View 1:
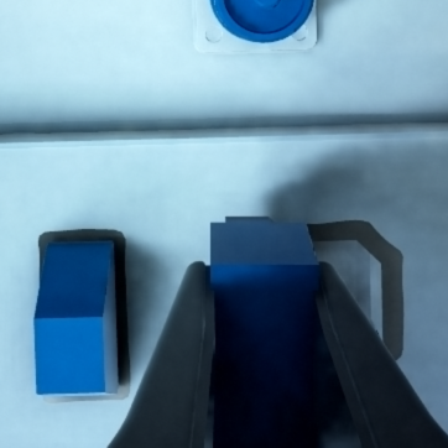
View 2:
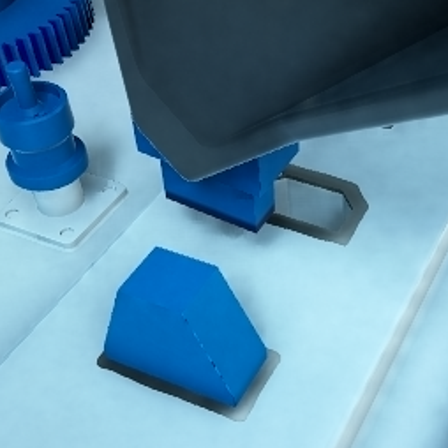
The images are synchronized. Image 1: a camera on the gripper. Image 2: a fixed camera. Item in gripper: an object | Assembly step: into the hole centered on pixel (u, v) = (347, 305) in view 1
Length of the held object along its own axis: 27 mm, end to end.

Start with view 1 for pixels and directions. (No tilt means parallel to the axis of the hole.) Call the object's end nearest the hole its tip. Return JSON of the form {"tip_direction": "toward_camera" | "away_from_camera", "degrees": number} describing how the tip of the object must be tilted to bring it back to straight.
{"tip_direction": "away_from_camera", "degrees": 3.6}

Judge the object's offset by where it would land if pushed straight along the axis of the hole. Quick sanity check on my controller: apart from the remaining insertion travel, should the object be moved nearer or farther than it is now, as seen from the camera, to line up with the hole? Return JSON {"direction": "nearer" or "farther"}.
{"direction": "farther"}

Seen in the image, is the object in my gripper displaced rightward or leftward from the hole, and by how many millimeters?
Leftward, 11 mm

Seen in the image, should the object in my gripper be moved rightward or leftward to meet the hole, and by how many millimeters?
Rightward, 11 mm

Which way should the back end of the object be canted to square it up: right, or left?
It should be canted right.

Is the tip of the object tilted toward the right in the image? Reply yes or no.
yes

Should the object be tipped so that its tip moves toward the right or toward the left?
Its tip should move toward the left.
